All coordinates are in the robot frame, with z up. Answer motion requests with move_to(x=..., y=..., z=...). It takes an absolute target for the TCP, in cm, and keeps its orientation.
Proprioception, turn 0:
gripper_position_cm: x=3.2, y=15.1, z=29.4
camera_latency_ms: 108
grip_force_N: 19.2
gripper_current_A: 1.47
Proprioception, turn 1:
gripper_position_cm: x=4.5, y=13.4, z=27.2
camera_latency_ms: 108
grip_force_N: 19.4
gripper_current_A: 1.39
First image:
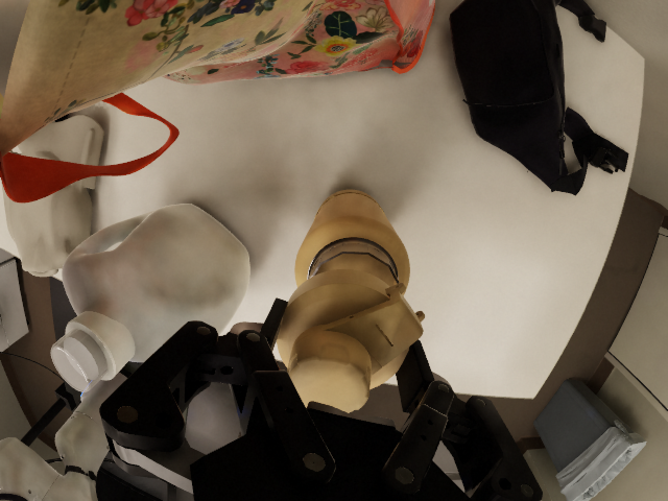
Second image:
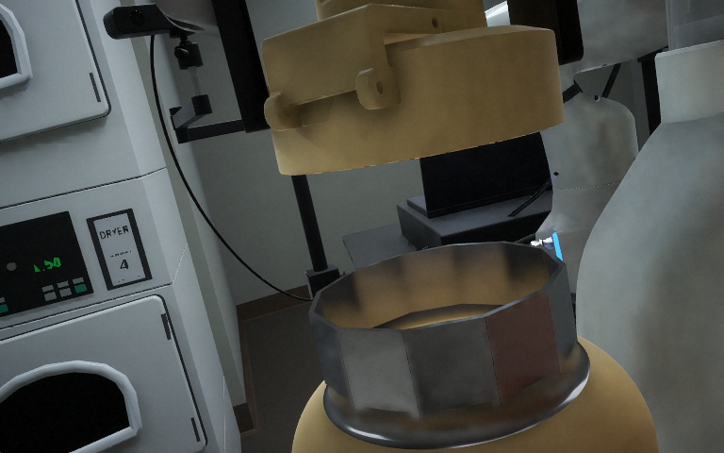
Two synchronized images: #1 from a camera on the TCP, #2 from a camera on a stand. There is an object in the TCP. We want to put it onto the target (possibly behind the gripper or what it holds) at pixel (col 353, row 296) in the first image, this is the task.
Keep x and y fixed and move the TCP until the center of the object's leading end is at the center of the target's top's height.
move_to(x=4.5, y=13.4, z=24.0)
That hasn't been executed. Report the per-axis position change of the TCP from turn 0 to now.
x=1.3, y=-1.7, z=-2.2
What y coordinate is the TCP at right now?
13.4
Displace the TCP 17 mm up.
move_to(x=4.5, y=13.4, z=28.9)
